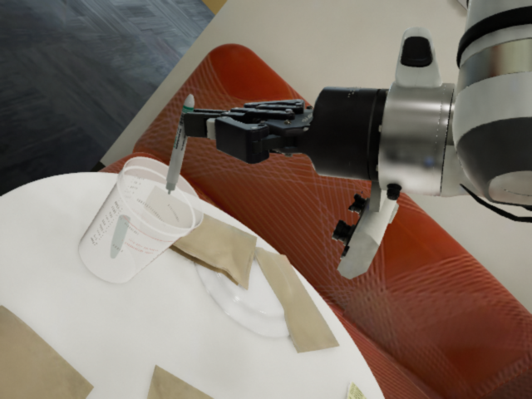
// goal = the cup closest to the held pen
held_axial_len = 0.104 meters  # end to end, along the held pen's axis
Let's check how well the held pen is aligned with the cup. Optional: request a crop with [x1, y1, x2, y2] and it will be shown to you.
[60, 110, 230, 280]
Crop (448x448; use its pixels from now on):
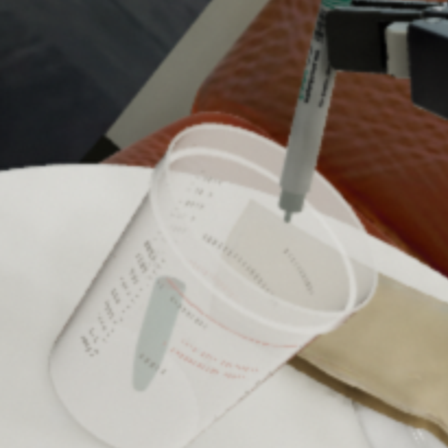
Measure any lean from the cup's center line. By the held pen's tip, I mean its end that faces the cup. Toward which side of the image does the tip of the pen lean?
Right
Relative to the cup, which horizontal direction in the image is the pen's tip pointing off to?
Right
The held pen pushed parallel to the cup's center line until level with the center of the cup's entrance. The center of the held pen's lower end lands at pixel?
(286,223)
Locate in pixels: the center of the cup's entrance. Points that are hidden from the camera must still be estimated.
(277,216)
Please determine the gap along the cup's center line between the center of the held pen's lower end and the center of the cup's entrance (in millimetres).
0 mm
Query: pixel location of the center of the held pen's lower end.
(286,222)
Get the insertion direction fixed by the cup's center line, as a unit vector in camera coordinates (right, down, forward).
[-0.65, 0.64, 0.41]
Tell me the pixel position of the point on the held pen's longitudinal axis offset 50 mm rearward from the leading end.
(313,102)
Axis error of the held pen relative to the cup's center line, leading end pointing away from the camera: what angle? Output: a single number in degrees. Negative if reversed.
-1
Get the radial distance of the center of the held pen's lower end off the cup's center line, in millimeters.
4 mm
